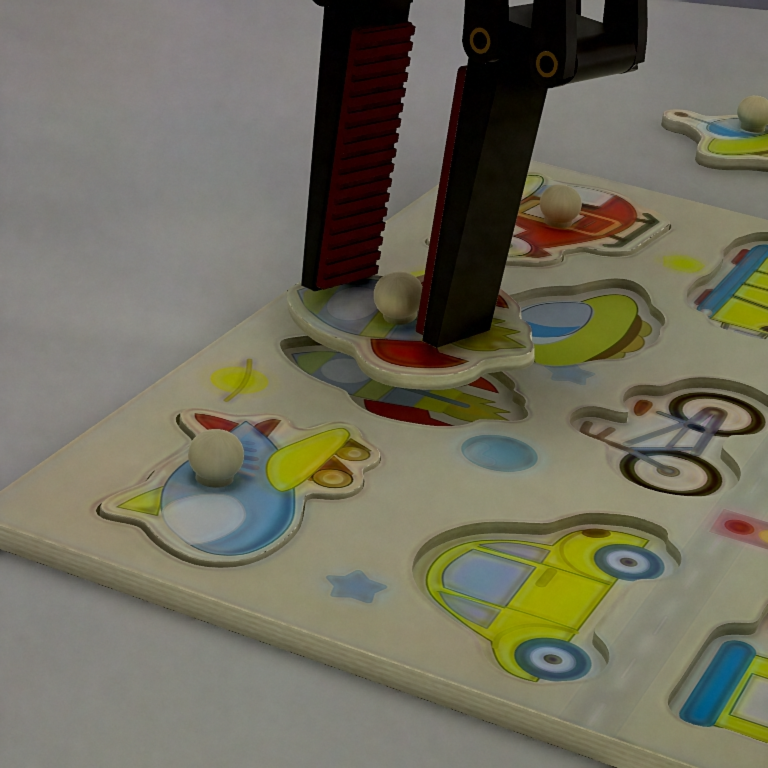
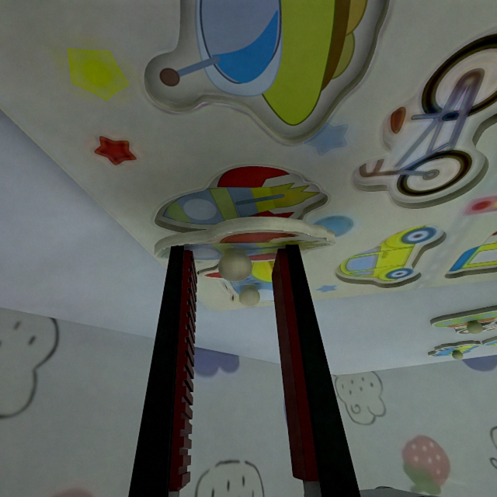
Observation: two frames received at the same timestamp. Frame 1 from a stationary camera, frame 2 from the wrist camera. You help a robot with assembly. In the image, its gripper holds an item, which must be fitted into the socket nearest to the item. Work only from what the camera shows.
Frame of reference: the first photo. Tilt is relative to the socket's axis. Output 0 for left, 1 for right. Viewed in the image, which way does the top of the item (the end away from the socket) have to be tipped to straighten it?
1
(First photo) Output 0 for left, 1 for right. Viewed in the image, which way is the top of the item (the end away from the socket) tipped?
0
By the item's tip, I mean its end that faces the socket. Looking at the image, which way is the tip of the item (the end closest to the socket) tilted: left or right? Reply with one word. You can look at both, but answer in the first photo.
right
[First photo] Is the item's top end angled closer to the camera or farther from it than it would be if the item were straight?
It's angled closer to the camera.
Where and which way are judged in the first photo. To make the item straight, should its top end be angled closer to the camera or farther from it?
It should be angled farther from the camera.
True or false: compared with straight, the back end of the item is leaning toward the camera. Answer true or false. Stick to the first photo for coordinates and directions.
true
